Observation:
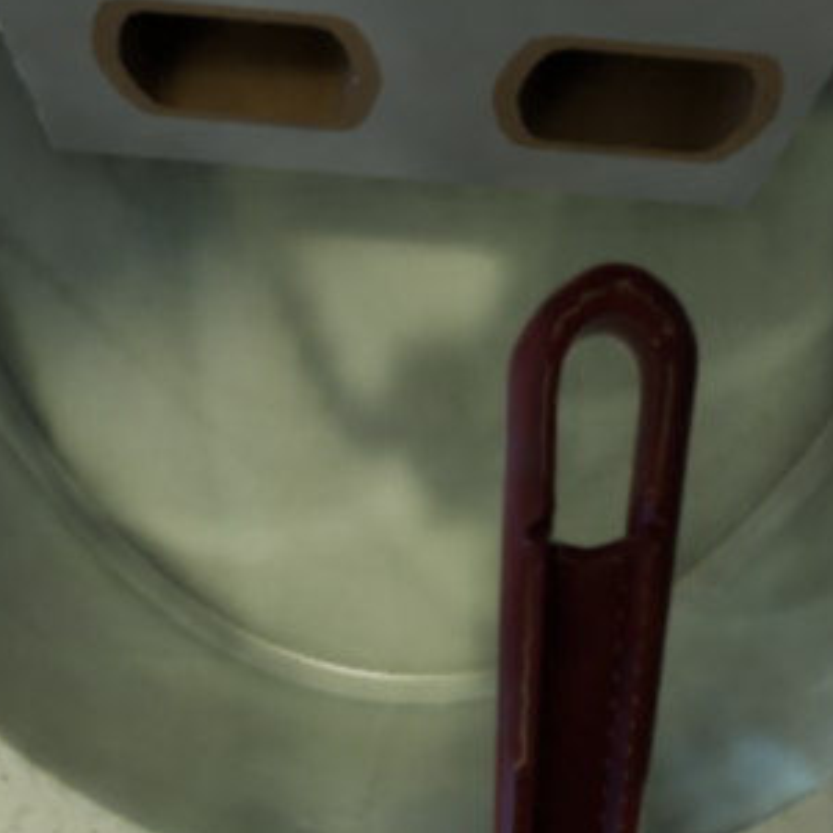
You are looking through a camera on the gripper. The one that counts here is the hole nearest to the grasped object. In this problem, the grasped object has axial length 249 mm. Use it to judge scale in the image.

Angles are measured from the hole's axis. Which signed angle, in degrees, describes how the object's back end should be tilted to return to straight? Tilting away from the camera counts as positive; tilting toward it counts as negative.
-9°
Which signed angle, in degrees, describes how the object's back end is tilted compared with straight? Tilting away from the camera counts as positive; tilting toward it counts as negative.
+9°
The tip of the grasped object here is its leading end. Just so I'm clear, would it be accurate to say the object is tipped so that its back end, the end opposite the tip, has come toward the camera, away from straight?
No
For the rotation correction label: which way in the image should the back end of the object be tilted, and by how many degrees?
Left, 4°
